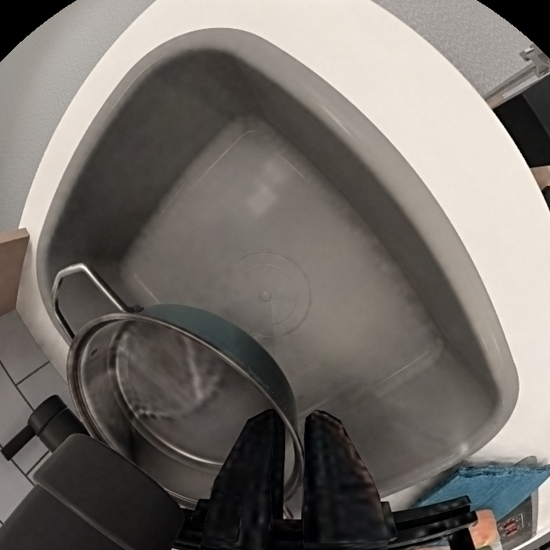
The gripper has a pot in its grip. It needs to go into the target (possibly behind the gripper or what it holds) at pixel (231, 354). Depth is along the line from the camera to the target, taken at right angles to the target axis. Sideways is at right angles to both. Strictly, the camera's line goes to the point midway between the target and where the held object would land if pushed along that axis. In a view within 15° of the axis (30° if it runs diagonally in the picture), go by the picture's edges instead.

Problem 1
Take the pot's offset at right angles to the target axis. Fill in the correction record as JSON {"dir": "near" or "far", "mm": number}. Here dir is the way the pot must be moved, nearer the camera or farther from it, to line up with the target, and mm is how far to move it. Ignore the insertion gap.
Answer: {"dir": "near", "mm": 27.4}
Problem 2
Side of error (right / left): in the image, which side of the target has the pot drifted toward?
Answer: Left
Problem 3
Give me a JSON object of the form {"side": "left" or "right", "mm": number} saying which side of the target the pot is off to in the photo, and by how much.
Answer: {"side": "left", "mm": 1.4}
